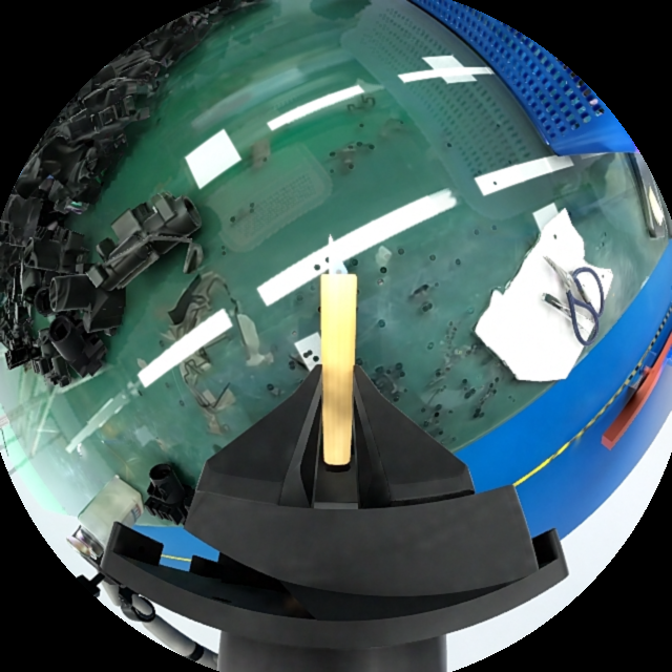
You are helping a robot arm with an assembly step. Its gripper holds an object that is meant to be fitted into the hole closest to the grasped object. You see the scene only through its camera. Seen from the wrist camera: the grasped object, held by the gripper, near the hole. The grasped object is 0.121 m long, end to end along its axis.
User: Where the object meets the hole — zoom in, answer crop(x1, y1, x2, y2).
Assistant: crop(280, 370, 390, 480)
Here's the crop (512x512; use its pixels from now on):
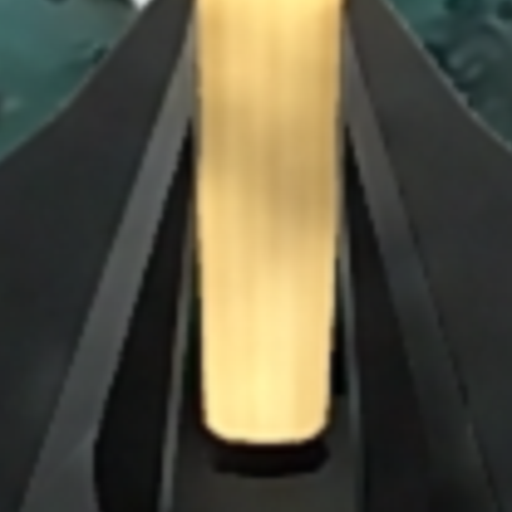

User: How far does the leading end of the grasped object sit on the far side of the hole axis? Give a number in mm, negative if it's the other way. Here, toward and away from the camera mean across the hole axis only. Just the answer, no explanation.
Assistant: 2

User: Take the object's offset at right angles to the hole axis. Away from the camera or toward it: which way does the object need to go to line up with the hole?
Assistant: toward

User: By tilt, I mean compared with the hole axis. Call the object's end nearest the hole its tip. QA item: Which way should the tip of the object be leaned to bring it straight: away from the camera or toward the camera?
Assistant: The tip should be leaned 16° away from the camera.

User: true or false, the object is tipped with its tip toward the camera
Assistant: true

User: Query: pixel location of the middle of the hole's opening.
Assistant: (265, 453)

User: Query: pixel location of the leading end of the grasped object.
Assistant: (265, 429)

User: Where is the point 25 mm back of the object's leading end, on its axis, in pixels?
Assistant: (267, 275)

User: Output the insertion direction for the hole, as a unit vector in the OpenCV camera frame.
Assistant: [0.02, 0.85, 0.52]

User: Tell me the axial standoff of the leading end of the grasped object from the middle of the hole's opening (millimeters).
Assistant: 3

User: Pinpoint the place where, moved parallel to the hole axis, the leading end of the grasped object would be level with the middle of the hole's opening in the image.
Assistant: (265, 438)
